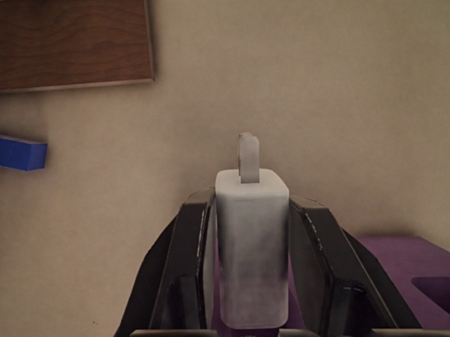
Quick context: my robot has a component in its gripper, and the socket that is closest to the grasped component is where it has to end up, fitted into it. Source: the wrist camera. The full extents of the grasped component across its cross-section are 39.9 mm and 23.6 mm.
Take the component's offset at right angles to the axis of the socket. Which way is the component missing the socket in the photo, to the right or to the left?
It's missing it to the left.
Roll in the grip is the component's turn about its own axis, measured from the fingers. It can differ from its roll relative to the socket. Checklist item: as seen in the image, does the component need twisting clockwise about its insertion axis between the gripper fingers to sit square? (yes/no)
Yes
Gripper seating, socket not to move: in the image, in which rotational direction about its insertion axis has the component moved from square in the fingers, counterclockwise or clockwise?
Counterclockwise
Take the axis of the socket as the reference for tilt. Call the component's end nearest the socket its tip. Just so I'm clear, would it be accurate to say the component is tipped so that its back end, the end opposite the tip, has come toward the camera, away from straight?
Yes
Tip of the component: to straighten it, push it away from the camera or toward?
Toward
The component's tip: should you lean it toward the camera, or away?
toward
